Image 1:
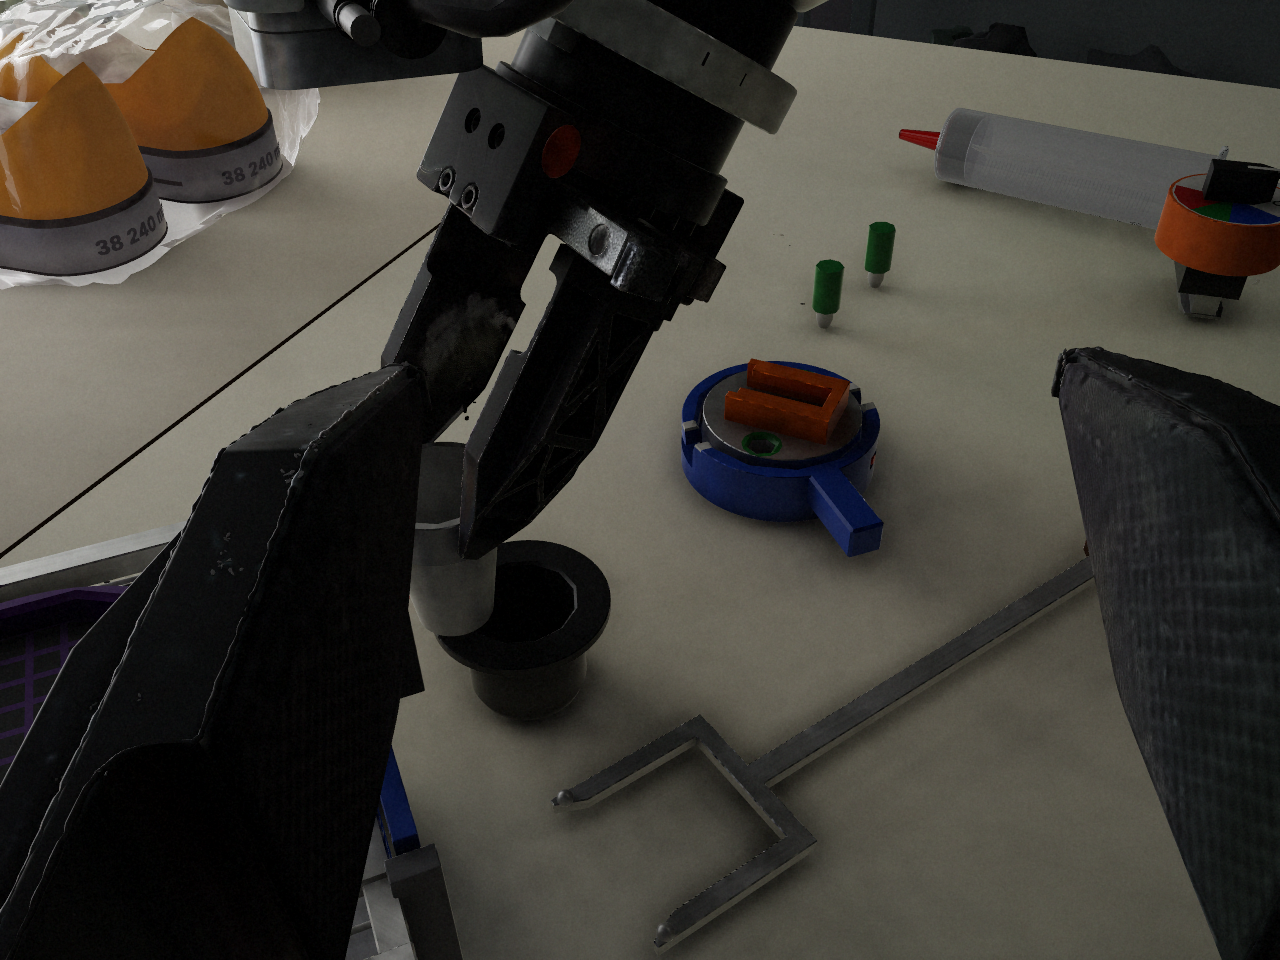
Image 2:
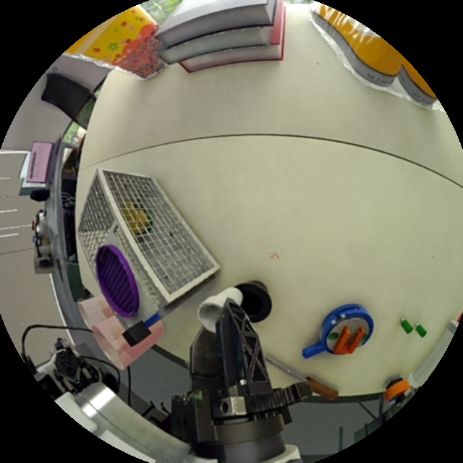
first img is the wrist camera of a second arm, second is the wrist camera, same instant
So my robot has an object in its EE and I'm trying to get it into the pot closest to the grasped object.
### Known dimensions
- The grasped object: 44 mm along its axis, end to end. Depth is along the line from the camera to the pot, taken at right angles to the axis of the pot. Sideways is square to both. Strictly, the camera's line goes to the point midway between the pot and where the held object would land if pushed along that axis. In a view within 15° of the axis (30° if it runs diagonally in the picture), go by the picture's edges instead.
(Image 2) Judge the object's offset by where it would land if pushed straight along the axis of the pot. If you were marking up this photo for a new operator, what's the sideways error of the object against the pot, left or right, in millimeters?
Left, 18.2 mm
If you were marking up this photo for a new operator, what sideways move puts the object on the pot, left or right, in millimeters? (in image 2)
Right, 18.2 mm
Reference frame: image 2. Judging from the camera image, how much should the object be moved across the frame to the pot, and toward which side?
18.2 mm toward the right
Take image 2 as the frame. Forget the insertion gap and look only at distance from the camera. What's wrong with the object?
Too close to the camera.
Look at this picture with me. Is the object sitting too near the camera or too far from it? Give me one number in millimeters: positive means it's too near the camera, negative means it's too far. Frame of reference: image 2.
+3.8 mm
